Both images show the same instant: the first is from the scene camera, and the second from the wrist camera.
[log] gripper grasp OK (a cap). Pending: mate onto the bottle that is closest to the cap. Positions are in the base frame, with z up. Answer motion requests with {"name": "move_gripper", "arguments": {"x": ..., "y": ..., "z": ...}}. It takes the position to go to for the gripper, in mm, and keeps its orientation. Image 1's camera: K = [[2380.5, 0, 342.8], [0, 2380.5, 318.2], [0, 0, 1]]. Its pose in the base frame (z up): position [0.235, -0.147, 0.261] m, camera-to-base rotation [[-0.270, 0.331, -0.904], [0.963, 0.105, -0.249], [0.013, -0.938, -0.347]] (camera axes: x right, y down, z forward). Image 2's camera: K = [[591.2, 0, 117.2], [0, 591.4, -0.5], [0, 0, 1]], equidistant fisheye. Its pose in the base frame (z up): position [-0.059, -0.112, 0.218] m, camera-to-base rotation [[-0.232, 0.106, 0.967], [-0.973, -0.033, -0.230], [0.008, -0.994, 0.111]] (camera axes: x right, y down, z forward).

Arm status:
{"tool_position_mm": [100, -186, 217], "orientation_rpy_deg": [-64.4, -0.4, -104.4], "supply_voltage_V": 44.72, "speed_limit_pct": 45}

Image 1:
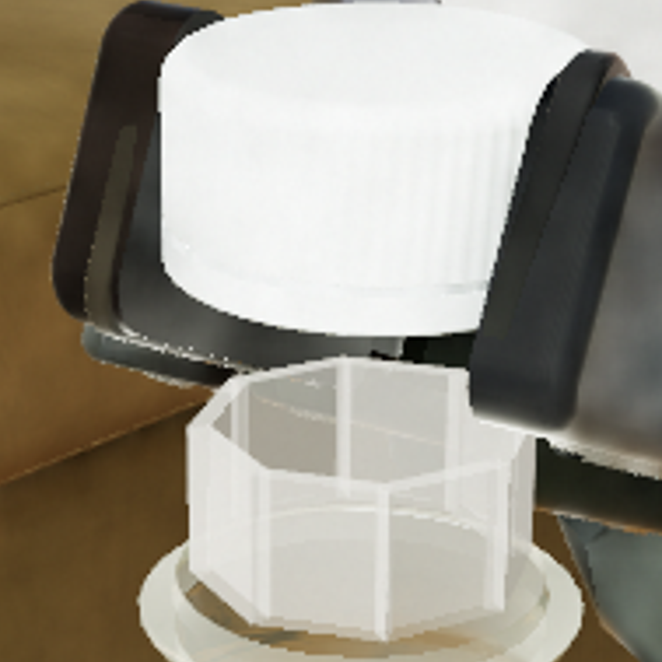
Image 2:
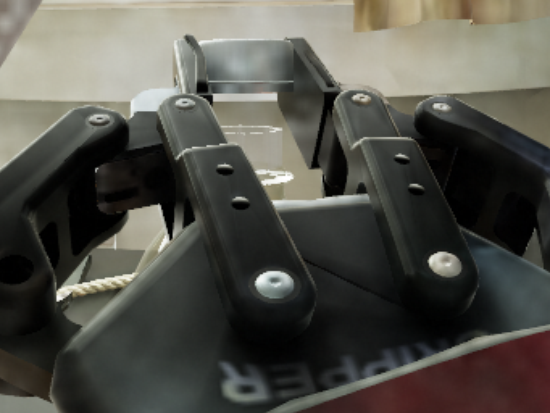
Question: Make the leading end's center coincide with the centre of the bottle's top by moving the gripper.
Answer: {"name": "move_gripper", "arguments": {"x": 102, "y": -187, "z": 206}}
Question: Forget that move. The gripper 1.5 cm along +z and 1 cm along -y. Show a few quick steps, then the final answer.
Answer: Now at [100, -186, 217]
Move by [0, -10, 15]
x: 100 + 0 = 100
y: -186 - 10 = -196
z: 217 + 15 = 232
Final answer: {"name": "move_gripper", "arguments": {"x": 100, "y": -196, "z": 232}}
